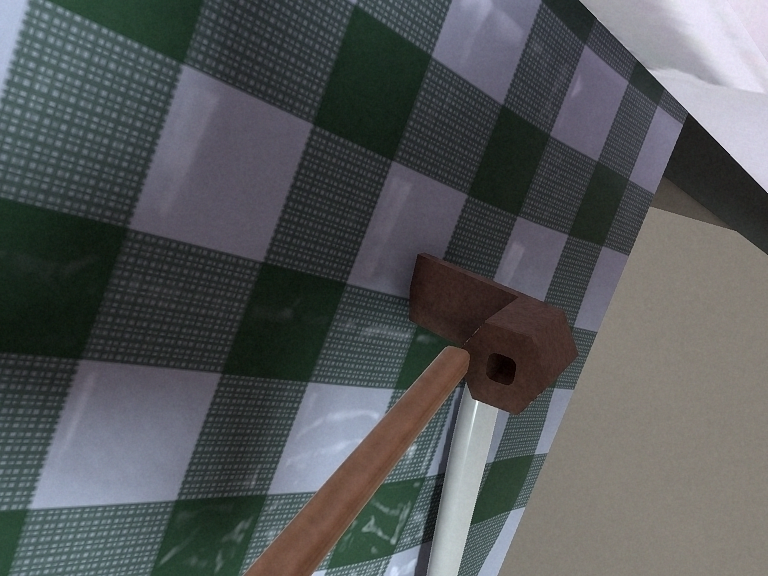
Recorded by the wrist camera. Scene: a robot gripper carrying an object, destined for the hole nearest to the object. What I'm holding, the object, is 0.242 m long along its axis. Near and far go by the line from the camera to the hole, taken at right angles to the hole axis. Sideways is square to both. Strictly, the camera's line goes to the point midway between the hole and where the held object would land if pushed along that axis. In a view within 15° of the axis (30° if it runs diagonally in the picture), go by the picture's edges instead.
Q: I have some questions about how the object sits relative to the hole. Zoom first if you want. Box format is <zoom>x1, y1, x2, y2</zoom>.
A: <zoom>380, 240, 580, 440</zoom>
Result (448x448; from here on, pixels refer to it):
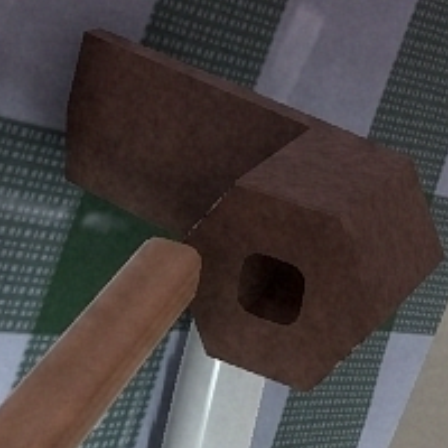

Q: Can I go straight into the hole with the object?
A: No. Swing the object's back end 7° toward the top of the picture and 5° away from the viewer, pivoting on its leading end. Shift the object 7.7 mm toward the bottom of the picture and 3.5 mm toward the viewer. Then push it straight in.
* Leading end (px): [172, 265]
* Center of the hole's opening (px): [270, 289]
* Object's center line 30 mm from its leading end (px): [59, 402]
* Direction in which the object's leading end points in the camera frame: [0.39, -0.30, 0.87]

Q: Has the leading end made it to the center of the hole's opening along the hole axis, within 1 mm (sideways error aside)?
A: No
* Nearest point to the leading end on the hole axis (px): [247, 309]
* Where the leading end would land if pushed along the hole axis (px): [197, 246]
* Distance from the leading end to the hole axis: 8.5 mm
